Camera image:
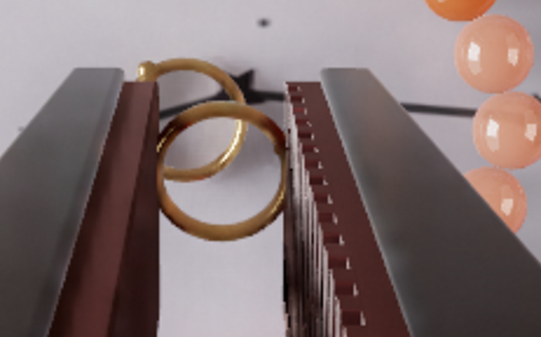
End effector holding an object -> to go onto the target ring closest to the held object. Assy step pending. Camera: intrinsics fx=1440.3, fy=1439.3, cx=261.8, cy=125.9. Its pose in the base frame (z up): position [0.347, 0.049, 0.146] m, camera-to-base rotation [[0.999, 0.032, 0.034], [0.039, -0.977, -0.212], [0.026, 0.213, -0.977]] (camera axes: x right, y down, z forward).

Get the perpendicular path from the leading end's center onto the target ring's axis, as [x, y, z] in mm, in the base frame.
[-4.4, 0.1, 0.0]

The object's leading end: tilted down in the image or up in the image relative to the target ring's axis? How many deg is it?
Up, 7.1 degrees

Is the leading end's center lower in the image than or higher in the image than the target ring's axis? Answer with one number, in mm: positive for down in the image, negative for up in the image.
0

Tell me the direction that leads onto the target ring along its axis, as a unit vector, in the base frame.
[0.00, 0.00, -1.00]

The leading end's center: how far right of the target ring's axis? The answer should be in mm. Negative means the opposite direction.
+4

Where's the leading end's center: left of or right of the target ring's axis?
Right
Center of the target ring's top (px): (181, 119)
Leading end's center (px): (225, 165)
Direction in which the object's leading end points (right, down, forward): [-0.03, -0.33, 0.94]

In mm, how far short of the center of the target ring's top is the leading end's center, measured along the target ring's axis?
Can't tell exactly when looking along the axis: roughly 7 to 22 mm. A side view would help.
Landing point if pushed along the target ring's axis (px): (225, 121)
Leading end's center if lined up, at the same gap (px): (175, 162)
